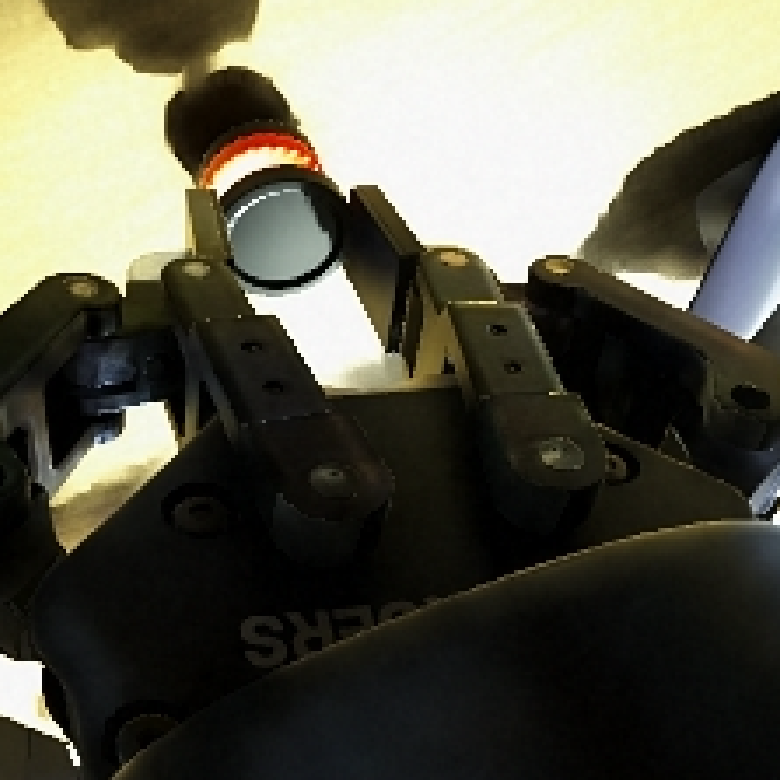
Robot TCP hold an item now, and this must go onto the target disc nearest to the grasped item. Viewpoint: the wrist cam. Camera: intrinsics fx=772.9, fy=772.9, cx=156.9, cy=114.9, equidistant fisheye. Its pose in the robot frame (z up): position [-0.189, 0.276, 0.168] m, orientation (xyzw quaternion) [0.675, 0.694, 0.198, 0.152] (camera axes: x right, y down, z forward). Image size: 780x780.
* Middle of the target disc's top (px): (266, 200)
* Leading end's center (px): (279, 224)
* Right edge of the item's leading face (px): (347, 204)
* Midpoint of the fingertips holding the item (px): (279, 226)
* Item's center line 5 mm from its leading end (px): (283, 238)
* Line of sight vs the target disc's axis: 37°
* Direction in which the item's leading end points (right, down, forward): [-0.03, -0.46, 0.89]
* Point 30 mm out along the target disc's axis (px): (289, 279)
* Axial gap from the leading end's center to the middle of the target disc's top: 18 mm
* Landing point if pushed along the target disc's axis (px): (265, 180)

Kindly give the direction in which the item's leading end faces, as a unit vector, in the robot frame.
[0.03, 0.03, -1.00]

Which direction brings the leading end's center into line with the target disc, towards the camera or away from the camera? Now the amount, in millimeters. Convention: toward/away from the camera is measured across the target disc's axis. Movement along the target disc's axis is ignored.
6 mm away

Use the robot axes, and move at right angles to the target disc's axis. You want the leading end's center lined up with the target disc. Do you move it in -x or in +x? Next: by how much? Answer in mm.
6 mm +x

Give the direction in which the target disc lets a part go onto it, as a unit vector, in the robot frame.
[0.00, 0.00, -1.00]

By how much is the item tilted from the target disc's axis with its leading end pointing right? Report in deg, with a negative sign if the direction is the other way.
1

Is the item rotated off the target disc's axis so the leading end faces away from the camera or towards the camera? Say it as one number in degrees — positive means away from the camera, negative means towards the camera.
2

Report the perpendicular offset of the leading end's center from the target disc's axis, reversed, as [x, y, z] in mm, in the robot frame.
[5.9, 0.8, 0.0]
